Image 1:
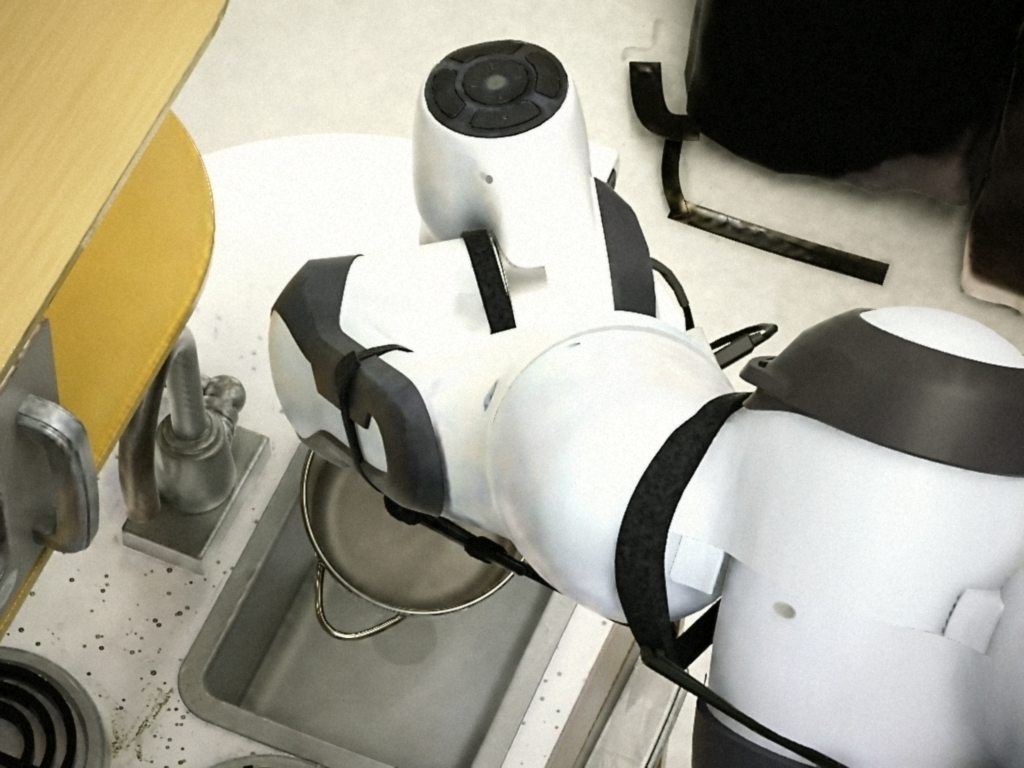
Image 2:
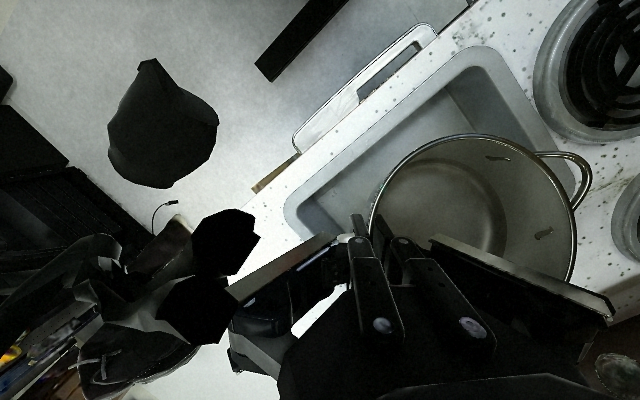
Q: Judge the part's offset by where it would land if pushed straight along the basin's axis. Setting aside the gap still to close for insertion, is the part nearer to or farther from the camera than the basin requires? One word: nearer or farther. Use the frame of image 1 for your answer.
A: farther

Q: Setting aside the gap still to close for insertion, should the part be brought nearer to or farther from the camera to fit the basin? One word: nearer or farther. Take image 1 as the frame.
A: nearer

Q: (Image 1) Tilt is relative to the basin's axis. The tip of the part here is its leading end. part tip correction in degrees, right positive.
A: 3

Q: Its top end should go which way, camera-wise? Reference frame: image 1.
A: Away from the camera.

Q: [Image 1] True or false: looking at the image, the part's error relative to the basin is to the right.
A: True
